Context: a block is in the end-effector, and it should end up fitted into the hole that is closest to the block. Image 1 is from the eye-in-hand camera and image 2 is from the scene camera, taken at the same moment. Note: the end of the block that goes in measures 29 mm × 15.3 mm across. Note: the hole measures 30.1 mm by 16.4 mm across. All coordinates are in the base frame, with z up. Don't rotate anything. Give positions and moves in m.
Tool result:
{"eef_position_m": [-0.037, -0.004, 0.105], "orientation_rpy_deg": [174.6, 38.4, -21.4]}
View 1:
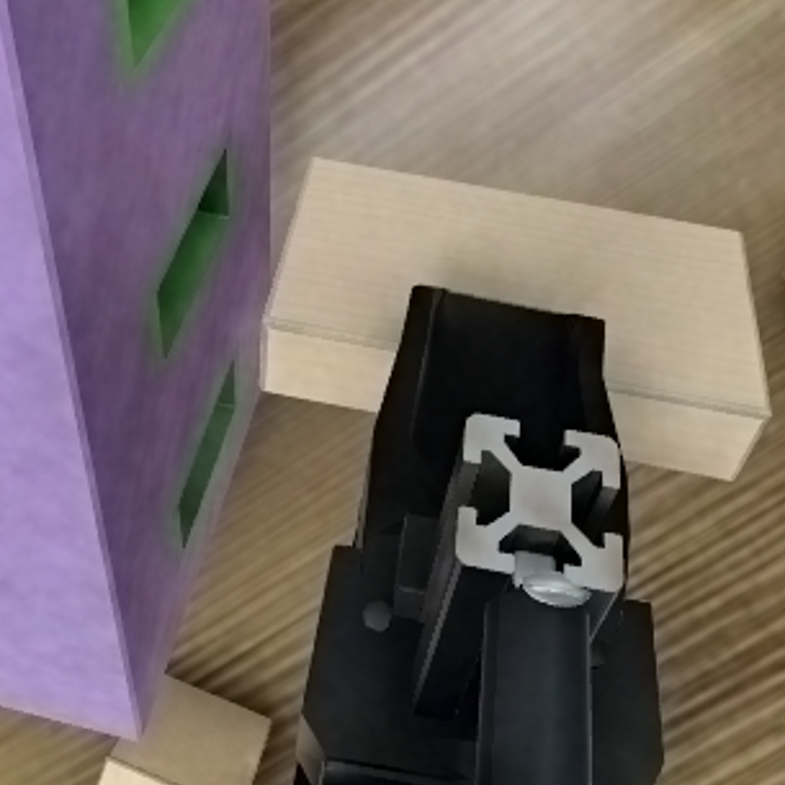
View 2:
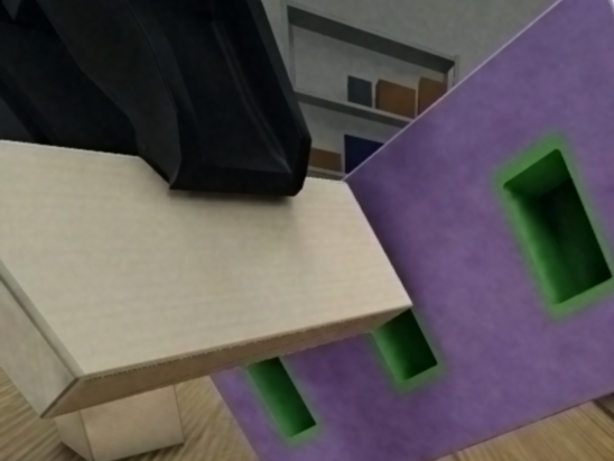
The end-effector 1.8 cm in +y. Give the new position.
[-0.037, 0.014, 0.105]
